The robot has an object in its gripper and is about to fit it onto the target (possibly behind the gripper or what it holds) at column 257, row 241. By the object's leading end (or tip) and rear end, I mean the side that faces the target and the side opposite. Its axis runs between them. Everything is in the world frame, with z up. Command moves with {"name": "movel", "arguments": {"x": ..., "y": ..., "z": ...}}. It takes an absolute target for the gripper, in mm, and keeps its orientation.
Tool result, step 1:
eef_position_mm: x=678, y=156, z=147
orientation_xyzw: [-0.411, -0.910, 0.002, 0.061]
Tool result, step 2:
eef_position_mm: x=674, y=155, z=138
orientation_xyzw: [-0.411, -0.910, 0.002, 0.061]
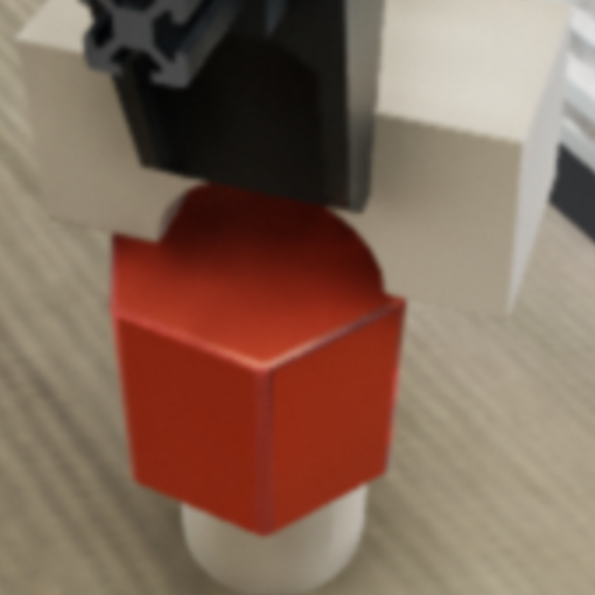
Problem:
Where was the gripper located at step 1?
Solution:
x=678, y=156, z=147
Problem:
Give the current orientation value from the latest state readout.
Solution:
[-0.411, -0.910, 0.002, 0.061]
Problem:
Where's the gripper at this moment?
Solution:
x=674, y=155, z=138
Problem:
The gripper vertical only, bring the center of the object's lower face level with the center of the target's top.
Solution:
{"name": "movel", "arguments": {"x": 674, "y": 155, "z": 135}}
